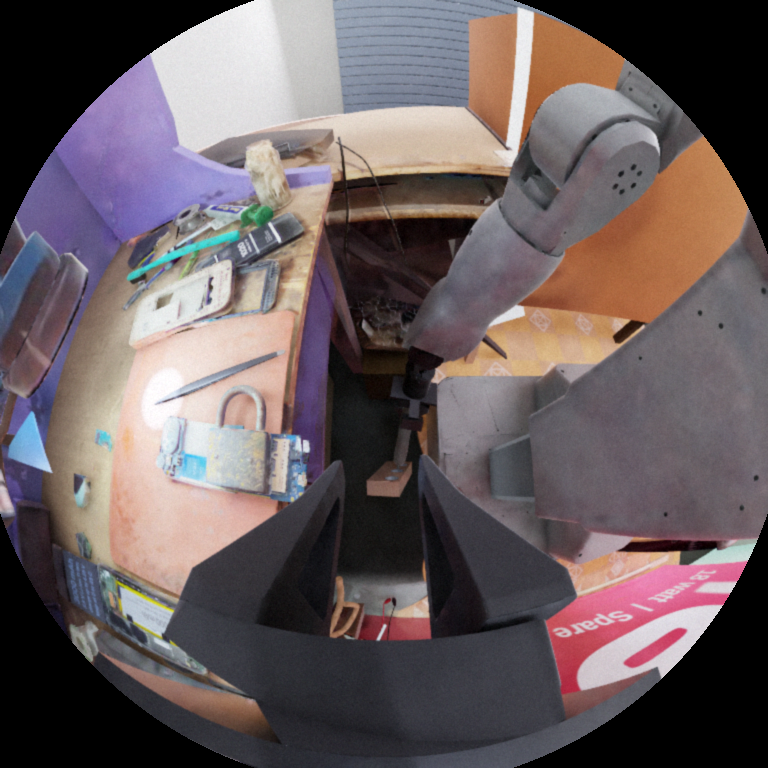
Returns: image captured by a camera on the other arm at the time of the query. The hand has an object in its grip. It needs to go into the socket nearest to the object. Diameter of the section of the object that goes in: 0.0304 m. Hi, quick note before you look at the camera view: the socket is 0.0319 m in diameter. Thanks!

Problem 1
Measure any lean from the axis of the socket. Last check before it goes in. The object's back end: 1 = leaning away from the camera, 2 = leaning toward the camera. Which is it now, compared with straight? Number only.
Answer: 2
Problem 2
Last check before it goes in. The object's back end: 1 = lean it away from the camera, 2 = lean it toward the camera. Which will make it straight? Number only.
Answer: 1
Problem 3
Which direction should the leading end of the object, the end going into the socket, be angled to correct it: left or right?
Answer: right
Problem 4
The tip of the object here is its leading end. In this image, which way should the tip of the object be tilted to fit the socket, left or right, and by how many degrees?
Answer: Right, 11 degrees
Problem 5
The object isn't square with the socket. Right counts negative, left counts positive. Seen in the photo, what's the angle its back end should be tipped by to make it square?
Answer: 11°
